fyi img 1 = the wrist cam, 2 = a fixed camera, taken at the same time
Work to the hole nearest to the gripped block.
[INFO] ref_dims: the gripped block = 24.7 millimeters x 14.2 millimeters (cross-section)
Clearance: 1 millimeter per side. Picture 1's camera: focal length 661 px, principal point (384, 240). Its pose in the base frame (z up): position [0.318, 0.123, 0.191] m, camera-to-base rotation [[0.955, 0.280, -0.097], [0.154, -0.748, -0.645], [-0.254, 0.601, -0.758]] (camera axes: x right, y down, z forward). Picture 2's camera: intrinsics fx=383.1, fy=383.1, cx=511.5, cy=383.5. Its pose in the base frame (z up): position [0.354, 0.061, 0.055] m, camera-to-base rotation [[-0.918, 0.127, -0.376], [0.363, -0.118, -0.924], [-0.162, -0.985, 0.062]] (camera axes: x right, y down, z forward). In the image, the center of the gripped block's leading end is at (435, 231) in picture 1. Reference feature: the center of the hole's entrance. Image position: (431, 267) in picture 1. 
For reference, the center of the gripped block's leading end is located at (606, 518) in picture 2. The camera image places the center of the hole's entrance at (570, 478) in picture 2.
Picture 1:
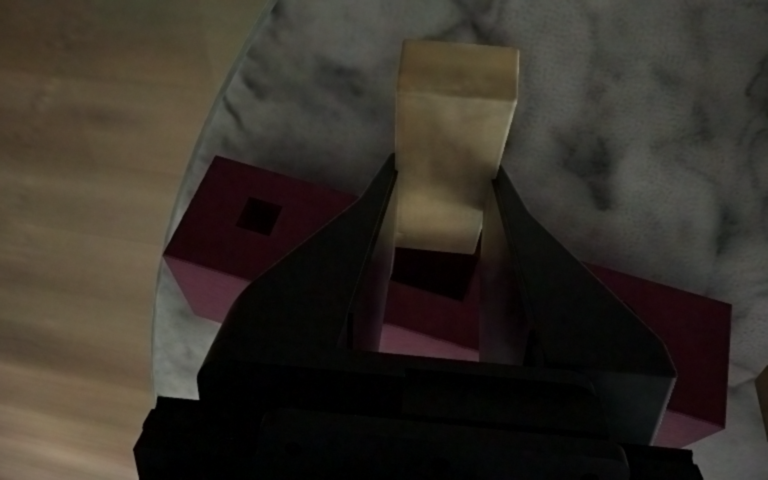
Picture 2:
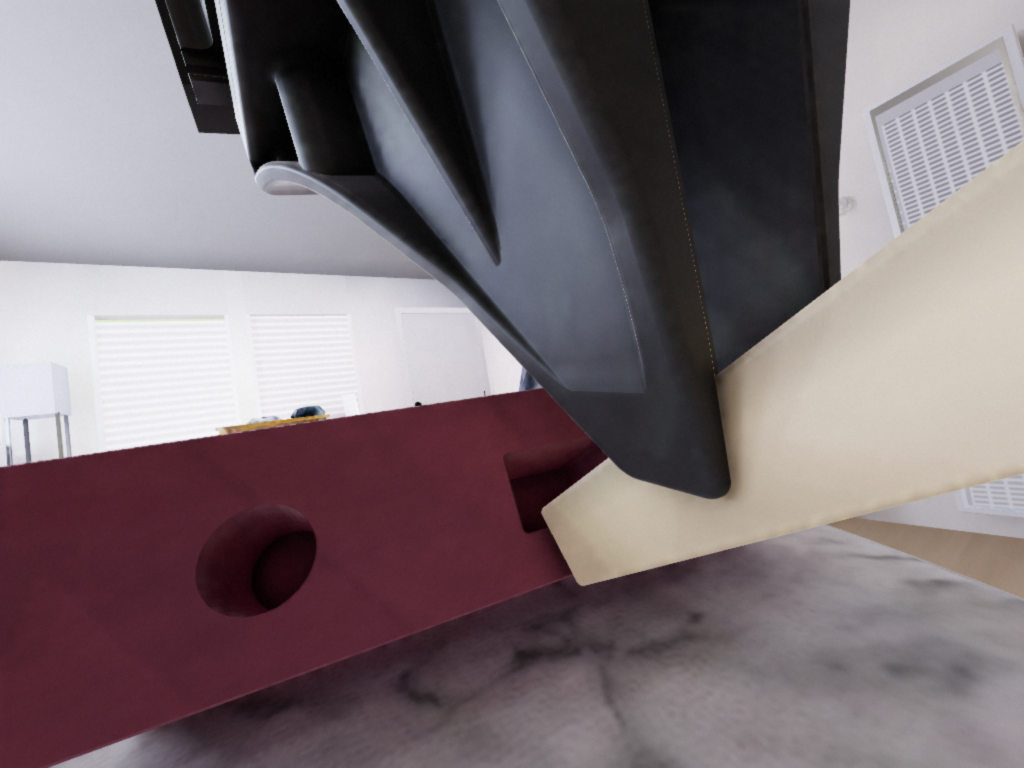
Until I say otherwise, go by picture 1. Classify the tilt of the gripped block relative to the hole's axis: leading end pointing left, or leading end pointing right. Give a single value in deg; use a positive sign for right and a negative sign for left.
2.5

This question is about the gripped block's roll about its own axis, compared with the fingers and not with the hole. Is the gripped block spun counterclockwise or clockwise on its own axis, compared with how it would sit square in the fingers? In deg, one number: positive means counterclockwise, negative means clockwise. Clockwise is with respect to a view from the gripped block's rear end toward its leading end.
-0.7

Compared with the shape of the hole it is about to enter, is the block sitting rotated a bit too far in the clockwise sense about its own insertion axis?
No

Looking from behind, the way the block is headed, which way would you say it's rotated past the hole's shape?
Counterclockwise.

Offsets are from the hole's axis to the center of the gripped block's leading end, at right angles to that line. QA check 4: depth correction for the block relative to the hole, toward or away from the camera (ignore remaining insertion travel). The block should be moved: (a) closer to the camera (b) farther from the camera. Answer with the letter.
a

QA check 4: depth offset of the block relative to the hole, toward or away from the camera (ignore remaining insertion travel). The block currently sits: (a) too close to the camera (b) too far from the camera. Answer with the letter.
b

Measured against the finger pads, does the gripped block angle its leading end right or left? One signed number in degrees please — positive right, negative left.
-0.1

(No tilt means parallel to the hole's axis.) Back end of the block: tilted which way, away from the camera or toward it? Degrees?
Toward the camera, 3.3°
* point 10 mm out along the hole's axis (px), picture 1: (435, 252)
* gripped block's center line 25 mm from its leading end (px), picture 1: (441, 190)
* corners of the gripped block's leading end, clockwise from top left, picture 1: (398, 207), (476, 214), (474, 256), (393, 247)
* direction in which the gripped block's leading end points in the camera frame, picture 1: [0.01, 0.43, 0.90]
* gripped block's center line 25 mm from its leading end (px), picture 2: (694, 473)
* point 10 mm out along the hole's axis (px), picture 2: (591, 463)
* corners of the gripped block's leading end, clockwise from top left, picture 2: (537, 511), (629, 462), (670, 525), (578, 588)
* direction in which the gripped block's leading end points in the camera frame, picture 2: [-0.30, 0.53, 0.79]
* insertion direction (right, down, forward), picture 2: [-0.28, 0.47, 0.84]
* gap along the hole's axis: 5 mm
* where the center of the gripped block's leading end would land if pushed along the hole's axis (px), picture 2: (594, 522)
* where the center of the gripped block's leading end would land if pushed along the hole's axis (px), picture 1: (433, 238)
